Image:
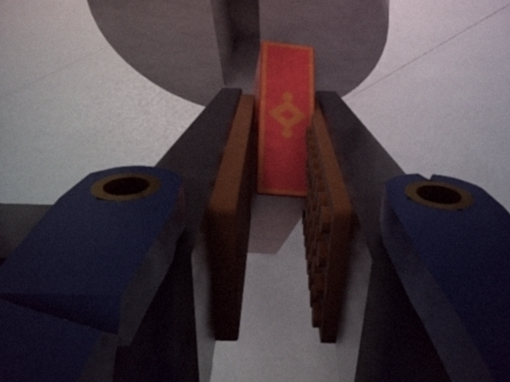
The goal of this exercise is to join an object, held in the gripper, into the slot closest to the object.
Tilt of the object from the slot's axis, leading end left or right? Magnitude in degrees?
left, 5 degrees
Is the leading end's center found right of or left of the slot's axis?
right
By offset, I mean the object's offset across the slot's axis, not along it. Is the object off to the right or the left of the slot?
It's off to the right.
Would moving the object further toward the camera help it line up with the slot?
No
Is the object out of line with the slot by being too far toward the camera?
Yes
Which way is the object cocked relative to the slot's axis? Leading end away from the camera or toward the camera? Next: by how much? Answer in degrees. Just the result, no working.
toward, 1 degree
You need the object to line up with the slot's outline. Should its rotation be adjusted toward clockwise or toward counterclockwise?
It should be adjusted toward counterclockwise.
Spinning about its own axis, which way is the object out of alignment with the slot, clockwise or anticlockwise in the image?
It's out clockwise.
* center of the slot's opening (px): (237, 35)
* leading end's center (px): (272, 103)
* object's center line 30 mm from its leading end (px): (268, 223)
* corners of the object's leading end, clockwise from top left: (261, 39), (314, 46), (278, 146), (242, 143)
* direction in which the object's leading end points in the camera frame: [0.02, -0.94, 0.33]
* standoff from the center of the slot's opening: 20.6 mm
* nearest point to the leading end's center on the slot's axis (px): (226, 103)
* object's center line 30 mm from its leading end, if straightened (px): (256, 221)
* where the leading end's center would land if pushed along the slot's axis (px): (281, 35)
